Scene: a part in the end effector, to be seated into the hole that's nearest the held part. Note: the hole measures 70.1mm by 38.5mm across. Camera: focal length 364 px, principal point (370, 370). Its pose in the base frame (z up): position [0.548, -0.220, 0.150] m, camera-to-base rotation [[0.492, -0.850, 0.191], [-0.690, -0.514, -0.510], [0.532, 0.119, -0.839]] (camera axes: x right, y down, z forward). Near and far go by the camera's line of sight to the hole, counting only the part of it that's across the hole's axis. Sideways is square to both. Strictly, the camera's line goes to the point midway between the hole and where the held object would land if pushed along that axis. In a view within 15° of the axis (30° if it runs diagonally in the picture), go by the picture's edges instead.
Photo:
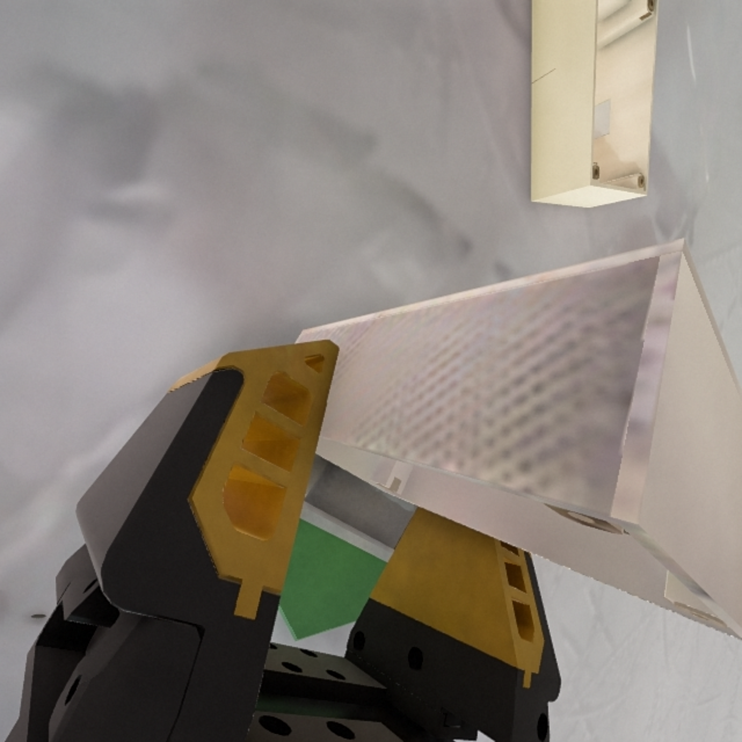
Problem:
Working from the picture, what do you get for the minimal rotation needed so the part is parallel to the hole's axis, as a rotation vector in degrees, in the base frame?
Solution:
[1, -6, 0]

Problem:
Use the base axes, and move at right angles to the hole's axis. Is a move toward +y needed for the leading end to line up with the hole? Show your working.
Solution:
Move toward the bottom of the picture ≈ 20.3 mm, along [-1.00, 0.04, 0.00]
Move away from the viewer ≈ 42.3 mm, along [-0.04, -1.00, 0.00]
y: 20.3 × 0.04 + 42.3 × -1.0 = -41.5 mm
Answer: no

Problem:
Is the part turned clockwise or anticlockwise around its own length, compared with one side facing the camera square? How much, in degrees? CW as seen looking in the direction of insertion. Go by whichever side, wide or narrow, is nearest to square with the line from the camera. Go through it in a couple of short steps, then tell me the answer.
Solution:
Across its leading end, its midline runs from (324, 458) to (367, 378)
Square to the camera, that would run from (335, 462) to (356, 372)
So it's rolled about 17° clockwise
Answer: clockwise, 17°

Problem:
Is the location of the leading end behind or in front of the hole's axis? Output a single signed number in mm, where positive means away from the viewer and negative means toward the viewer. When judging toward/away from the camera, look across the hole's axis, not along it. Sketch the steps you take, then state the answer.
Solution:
Leading end at (346, 416), hole at (382, 497)
Gap along the axis ≈ 5.3 mm
Pushed straight in, it lands at (340, 413)
Its miss has a component of 79.3 px toward the viewer
Scale that way ≈ 1.88 px/mm
Offset = 79.3 / 1.88 = 42.2 mm
Answer: -42.2

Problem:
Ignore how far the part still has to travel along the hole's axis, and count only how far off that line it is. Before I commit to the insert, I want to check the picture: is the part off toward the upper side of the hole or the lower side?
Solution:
It's off toward the upper side in the picture.

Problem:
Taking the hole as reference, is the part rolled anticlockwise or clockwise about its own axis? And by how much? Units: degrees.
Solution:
anticlockwise, 3°

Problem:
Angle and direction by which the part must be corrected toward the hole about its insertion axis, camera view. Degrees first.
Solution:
3° clockwise

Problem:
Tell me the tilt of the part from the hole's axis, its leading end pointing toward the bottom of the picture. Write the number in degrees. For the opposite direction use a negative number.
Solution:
6

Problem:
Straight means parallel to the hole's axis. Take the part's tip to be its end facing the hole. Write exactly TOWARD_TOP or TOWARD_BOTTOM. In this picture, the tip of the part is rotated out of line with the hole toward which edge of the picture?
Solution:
TOWARD_BOTTOM

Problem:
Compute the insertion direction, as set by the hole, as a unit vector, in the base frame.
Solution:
[0.00, 0.00, -1.00]

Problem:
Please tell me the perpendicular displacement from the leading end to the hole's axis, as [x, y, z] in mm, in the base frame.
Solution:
[-21.8, -41.5, 0.0]

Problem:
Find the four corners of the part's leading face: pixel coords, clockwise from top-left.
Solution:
(302, 329), (418, 417), (384, 491), (248, 415)

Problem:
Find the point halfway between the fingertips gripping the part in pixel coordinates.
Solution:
(404, 407)

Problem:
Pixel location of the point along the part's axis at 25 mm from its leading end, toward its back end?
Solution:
(384, 425)

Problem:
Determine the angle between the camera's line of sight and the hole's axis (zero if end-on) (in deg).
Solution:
43°

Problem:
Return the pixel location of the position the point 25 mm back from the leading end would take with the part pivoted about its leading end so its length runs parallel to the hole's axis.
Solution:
(381, 433)
